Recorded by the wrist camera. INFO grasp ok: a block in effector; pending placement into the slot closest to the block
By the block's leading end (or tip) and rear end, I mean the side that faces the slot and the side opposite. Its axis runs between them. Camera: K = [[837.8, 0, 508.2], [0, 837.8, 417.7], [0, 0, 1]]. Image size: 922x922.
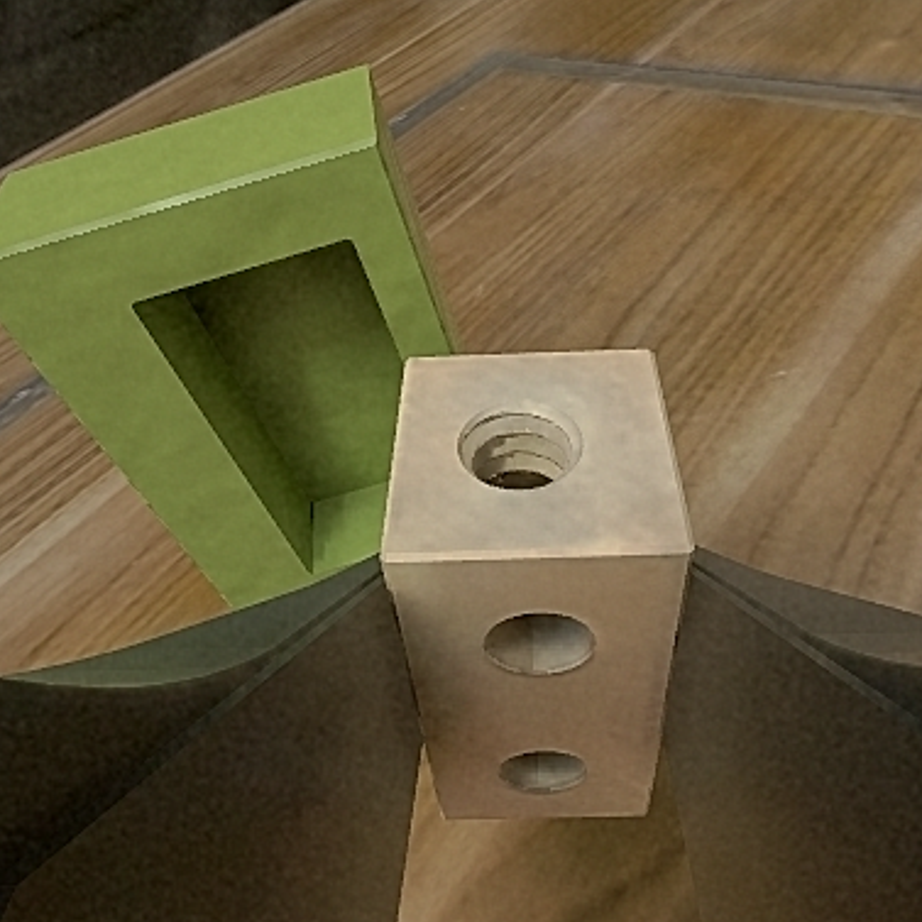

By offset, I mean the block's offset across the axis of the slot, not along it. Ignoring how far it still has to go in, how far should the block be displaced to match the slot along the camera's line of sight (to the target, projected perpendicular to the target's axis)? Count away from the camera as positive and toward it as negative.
-1.3 mm

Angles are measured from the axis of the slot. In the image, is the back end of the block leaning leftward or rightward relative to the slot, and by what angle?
Leftward, 9°

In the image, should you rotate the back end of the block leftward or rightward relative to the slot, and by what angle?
Rightward, 9°

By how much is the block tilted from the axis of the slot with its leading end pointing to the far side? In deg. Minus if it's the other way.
-1

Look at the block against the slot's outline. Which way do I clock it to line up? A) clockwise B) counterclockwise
B

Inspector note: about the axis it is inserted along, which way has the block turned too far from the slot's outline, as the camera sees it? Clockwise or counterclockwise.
clockwise

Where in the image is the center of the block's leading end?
(534, 517)

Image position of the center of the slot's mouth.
(327, 433)

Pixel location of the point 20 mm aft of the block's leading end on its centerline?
(538, 639)

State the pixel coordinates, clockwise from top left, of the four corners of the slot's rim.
(129, 303), (351, 237), (472, 529), (310, 575)

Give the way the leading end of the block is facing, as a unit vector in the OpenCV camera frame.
[-0.01, -0.68, 0.73]

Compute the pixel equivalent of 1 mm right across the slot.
6.4

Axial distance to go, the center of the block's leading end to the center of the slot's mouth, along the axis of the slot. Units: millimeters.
22.1 mm

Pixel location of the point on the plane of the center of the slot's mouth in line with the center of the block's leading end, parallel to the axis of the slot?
(508, 416)

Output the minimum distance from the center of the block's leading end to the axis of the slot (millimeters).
29.0
